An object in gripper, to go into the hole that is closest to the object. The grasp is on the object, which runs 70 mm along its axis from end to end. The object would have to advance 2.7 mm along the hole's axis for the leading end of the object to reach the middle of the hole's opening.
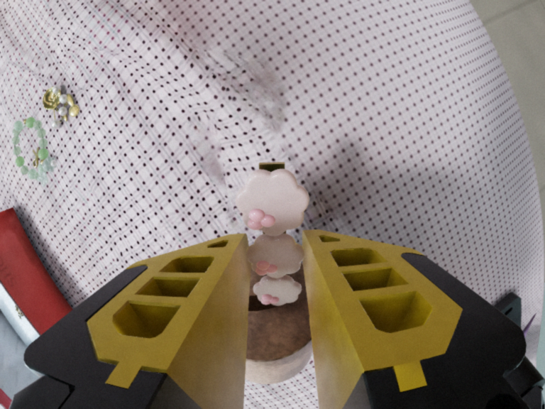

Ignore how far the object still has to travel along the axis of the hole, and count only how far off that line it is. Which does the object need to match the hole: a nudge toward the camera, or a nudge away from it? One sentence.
It needs a nudge away from the camera.

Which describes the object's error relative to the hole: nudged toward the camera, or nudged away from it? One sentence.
It's nudged toward the camera.

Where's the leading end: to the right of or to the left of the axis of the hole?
Right

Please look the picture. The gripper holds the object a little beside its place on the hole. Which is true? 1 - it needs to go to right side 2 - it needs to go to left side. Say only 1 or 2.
2

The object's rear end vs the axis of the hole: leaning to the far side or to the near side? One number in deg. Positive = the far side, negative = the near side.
0
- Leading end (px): [278, 303]
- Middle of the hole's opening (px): [261, 300]
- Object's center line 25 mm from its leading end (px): [276, 272]
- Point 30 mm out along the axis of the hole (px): [255, 261]
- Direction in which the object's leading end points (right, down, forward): [0.04, 0.74, 0.67]
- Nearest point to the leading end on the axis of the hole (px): [260, 297]
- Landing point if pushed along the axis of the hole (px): [278, 306]
